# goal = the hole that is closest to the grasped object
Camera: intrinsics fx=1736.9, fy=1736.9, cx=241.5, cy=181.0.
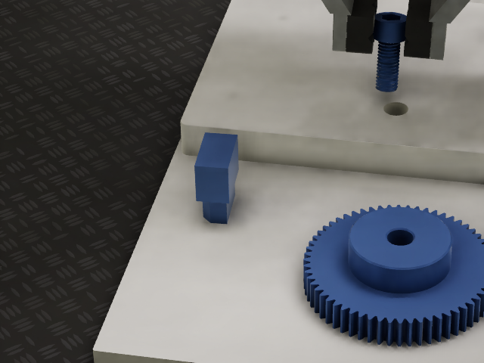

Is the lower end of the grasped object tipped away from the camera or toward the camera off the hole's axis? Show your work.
Lower end at (386, 88)
20 mm back along its center line: (389, 37)
If it were straight, that would be at (387, 41)
The difference has a component of 5.4 px away from the camera
At about 1.42 px/mm, that's 5.4 / 1.42 = 3.8 mm
Its rear end leans asin(3.8 / 20) = 11° that way, so its lower end points toward the camera
So: Toward
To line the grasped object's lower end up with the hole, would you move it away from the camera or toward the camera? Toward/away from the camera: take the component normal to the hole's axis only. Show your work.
Lower end at (386, 88), hole at (395, 108)
Gap along the axis ≈ 3.9 mm
Pushed straight in, it lands at (386, 97)
Its miss has a component of 10.8 px away from the camera
Scale that way ≈ 1.48 px/mm
Offset = 10.8 / 1.48 = 7.3 mm
So: Toward
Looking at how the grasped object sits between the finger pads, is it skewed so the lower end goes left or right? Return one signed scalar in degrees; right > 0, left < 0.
1
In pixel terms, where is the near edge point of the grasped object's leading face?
(386, 92)
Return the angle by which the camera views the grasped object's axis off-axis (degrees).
69°
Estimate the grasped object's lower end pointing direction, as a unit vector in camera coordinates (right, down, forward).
[-0.03, 0.91, 0.42]
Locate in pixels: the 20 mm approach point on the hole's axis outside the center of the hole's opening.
(397, 61)
